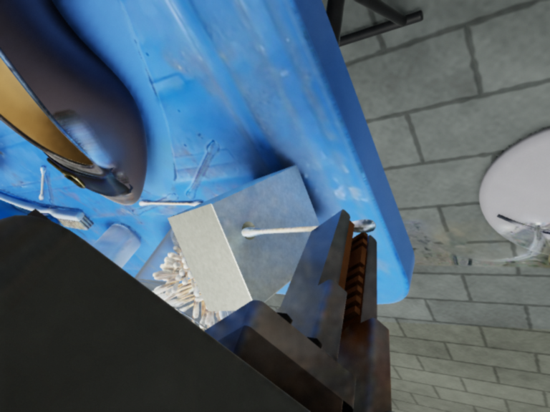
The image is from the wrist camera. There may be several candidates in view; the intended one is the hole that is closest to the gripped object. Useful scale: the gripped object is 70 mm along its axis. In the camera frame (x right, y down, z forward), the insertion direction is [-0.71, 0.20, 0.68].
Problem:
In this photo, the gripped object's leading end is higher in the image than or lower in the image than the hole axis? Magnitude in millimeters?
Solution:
0.2 mm lower
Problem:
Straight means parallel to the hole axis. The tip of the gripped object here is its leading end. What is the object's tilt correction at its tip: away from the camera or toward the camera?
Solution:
The tip needs 4° toward the camera.
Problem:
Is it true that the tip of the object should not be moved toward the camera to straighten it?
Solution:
No
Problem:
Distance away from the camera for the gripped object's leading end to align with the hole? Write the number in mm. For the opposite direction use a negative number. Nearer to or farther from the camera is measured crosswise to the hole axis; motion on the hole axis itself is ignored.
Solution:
+5.1
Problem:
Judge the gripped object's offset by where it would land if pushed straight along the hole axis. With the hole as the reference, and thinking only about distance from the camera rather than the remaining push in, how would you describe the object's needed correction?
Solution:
Further from the camera
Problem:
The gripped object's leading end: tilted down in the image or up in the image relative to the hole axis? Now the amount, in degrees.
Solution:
6 degrees up
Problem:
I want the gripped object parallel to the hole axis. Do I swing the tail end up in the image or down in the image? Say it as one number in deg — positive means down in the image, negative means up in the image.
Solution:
-6
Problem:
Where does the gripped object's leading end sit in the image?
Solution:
(243, 232)
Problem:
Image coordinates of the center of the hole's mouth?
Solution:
(249, 230)
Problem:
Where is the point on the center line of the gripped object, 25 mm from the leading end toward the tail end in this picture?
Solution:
(280, 230)
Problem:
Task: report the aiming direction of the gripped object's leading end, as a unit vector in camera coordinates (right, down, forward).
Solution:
[-0.69, 0.08, 0.72]
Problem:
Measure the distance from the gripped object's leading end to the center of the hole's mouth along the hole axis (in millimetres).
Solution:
1.3
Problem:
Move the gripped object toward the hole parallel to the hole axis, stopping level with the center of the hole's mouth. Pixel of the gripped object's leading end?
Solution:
(241, 232)
